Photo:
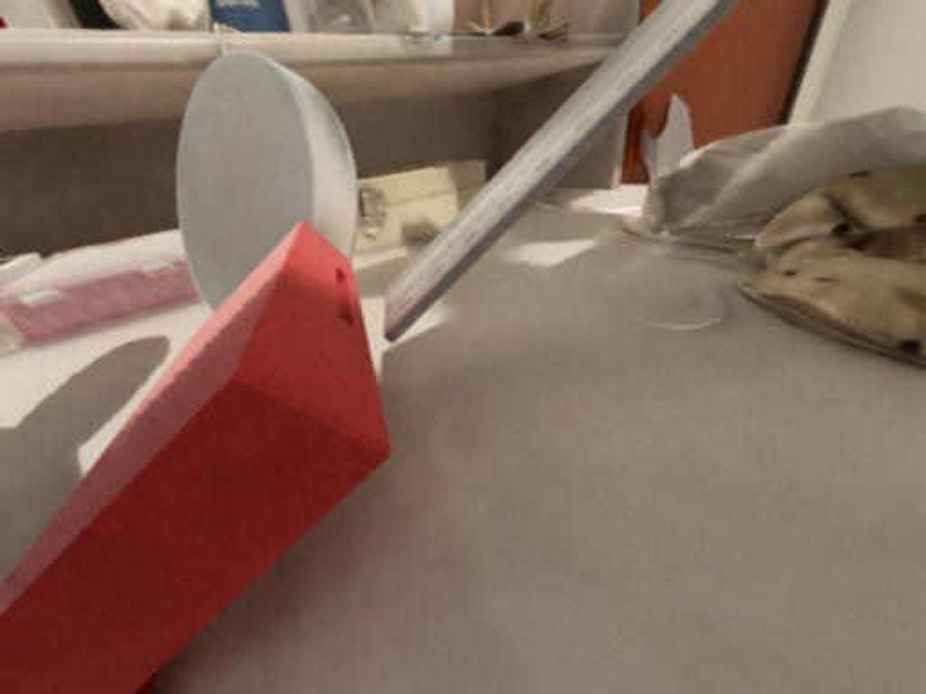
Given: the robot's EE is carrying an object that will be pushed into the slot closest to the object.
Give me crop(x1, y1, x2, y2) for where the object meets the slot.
crop(220, 0, 680, 460)
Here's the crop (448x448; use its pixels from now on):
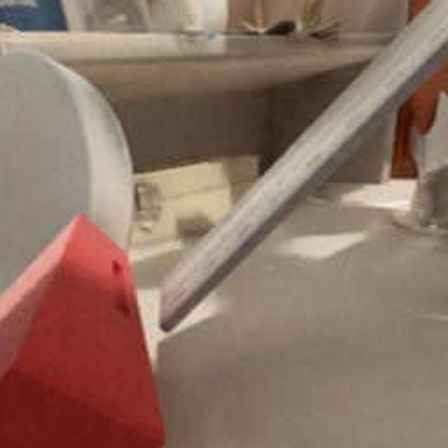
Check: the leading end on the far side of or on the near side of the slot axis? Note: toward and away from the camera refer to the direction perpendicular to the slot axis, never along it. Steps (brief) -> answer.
Leading end at (162, 305), slot at (119, 283)
Gap along the axis ≈ 2.1 mm
Pushed straight in, it lands at (156, 310)
Its miss has a component of 5.5 px to the far side
Scale that way ≈ 0.91 px/mm
Offset = 5.5 / 0.91 = 6.0 mm
Answer: far side
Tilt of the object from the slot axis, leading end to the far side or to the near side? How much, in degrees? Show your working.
If it were straight, the object would be seen about 79° from end-on
It's seen about 74° from end-on
Its rear end leans 79 - 74 = 5° to the near side, so its leading end points to the far side
Answer: far side, 5°
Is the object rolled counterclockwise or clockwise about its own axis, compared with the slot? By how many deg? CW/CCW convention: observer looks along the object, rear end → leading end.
clockwise, 7°
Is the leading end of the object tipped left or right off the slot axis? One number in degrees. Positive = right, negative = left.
1
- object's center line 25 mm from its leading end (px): (232, 234)
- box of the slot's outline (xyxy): [112, 258, 129, 318]
